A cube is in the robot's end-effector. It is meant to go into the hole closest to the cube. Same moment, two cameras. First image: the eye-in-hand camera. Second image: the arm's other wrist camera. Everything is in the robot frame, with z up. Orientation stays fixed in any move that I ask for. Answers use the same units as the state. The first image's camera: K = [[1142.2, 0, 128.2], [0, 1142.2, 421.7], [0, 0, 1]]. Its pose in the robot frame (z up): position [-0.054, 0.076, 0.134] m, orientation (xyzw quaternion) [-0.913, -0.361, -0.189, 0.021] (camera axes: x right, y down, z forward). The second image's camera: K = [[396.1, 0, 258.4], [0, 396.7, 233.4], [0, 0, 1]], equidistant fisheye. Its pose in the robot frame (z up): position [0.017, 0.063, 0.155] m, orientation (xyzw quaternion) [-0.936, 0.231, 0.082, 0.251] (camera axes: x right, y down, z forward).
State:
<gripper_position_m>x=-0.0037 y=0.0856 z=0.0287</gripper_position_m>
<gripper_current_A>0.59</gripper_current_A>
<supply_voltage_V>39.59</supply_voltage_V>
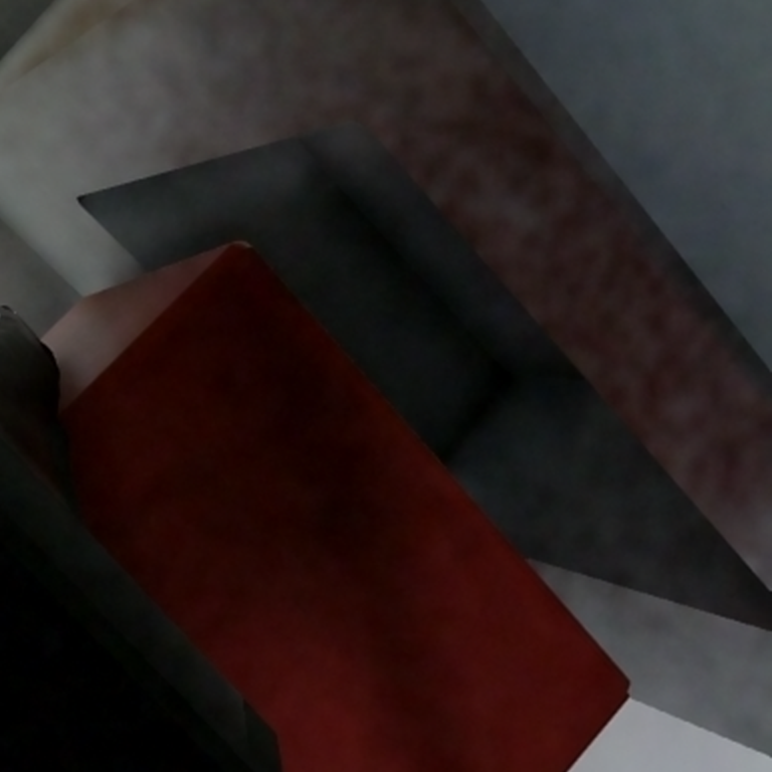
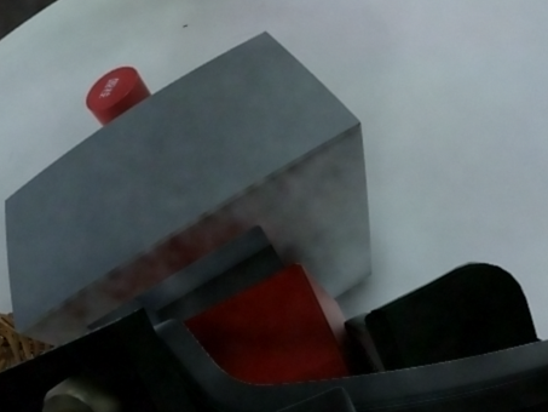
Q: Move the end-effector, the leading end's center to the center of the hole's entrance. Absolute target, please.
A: x=-0.0115 y=0.0893 z=0.0444
